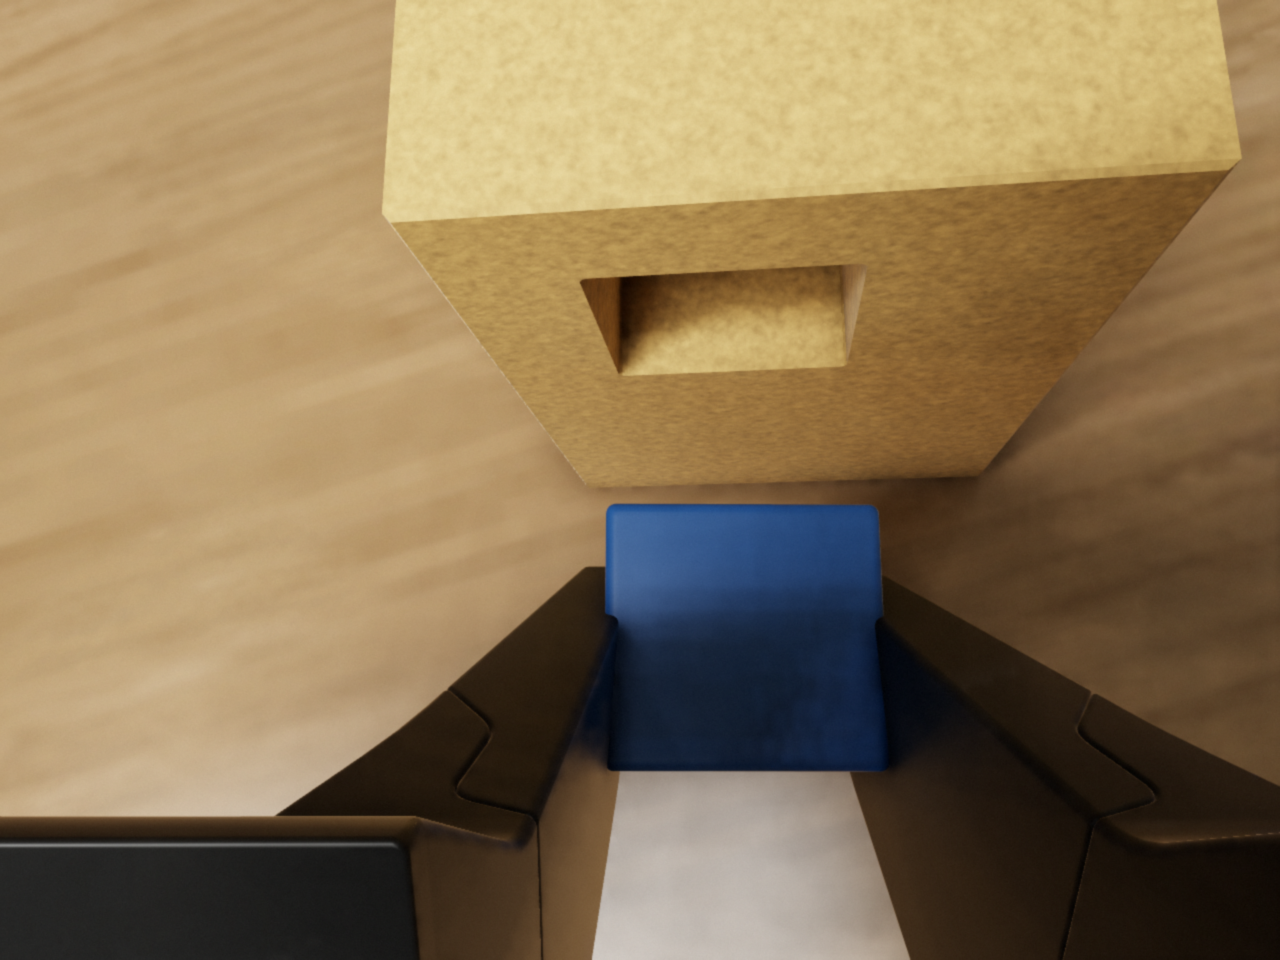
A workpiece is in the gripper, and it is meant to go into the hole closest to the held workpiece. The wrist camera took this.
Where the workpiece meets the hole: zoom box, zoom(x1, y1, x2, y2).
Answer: zoom(330, 200, 1020, 890)
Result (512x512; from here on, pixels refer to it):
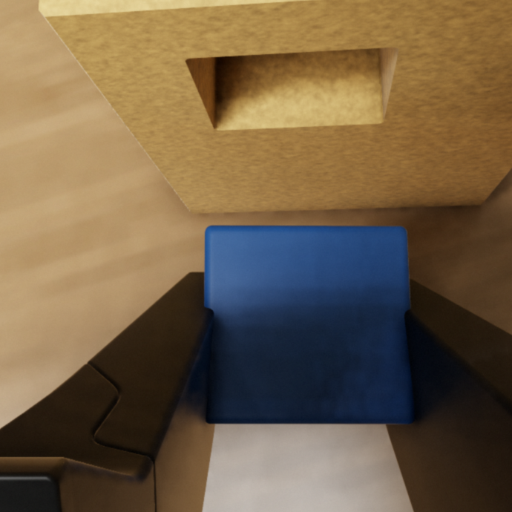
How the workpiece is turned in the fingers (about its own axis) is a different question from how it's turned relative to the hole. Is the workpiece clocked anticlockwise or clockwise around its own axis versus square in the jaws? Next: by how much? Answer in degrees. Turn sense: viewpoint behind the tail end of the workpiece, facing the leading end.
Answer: 1° anticlockwise
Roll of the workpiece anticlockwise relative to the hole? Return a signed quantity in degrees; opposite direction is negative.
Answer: -8
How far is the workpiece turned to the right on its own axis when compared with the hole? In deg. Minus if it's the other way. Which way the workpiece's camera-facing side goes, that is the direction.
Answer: 8
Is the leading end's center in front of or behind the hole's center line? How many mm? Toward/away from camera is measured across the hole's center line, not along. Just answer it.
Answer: 6 mm behind
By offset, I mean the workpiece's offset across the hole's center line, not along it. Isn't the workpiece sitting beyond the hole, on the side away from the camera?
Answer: Yes
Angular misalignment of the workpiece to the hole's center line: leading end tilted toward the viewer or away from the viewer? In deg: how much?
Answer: 2° toward
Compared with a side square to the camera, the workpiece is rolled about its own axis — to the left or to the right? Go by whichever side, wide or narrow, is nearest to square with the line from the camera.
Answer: right
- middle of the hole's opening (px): (294, 94)
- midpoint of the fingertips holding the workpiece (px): (283, 306)
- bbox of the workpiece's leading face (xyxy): [204, 224, 408, 254]
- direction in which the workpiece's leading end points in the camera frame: [0.00, -0.98, 0.20]
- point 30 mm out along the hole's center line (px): (299, 308)
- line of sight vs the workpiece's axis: 81°
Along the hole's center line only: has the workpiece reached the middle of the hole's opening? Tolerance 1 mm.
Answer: no
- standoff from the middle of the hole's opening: 20 mm
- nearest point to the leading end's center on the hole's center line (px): (297, 232)
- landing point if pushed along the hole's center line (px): (293, 110)
